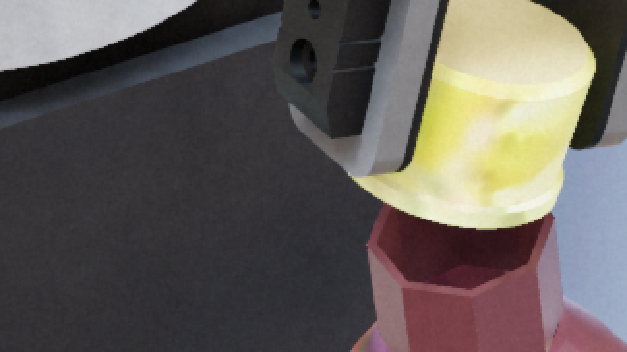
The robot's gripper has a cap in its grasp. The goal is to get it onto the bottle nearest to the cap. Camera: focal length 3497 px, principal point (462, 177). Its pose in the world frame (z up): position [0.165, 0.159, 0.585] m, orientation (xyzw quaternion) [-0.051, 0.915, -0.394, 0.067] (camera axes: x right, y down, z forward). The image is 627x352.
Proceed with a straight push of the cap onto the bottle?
No. Swing the cap's rear end 20.5 degrees to the left and 11.9 degrees toward the viewer, pivoting on its leading end. Then guide it straight on.
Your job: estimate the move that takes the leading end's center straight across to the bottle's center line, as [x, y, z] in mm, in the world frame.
[-0.8, -0.3, 0.0]
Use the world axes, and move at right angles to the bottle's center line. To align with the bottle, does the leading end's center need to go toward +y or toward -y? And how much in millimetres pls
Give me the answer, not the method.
0 mm
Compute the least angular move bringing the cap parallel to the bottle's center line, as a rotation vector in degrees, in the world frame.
[-16, 18, 0]
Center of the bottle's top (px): (459, 230)
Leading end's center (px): (446, 168)
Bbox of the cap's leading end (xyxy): [335, 108, 556, 231]
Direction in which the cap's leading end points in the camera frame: [-0.26, 0.84, 0.48]
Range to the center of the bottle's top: 51.2 cm
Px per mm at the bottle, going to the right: 6.8
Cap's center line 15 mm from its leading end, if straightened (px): (437, 91)
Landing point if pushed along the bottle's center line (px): (454, 231)
